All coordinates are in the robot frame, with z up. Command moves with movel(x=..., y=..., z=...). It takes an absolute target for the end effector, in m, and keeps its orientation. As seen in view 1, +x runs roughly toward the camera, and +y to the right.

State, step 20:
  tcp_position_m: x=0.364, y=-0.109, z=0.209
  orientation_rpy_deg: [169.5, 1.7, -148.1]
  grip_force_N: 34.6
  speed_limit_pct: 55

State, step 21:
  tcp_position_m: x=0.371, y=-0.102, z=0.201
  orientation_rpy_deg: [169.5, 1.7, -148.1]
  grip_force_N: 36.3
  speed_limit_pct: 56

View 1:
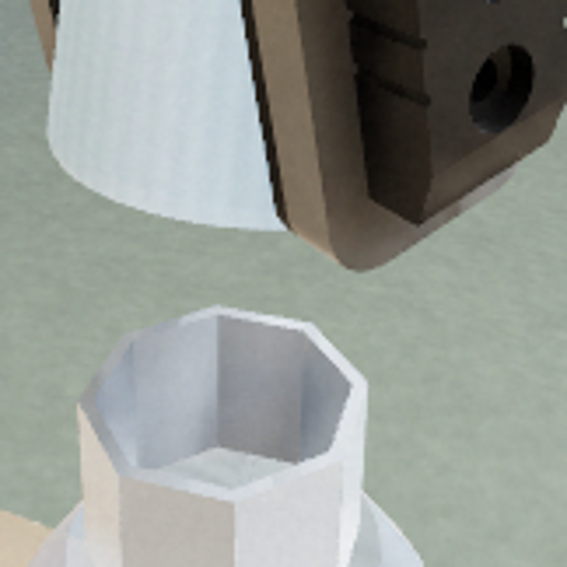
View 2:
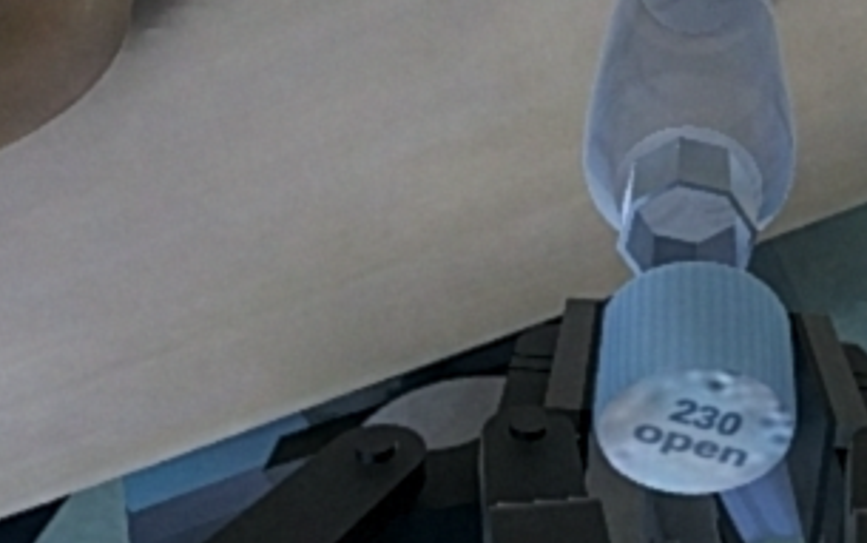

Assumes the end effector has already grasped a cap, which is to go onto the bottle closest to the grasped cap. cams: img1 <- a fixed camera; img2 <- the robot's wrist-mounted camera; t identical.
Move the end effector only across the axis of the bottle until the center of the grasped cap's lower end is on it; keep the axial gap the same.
movel(x=0.374, y=-0.103, z=0.201)
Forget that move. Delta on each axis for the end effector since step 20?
x=0.007, y=0.007, z=-0.008
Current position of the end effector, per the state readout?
x=0.371, y=-0.102, z=0.201
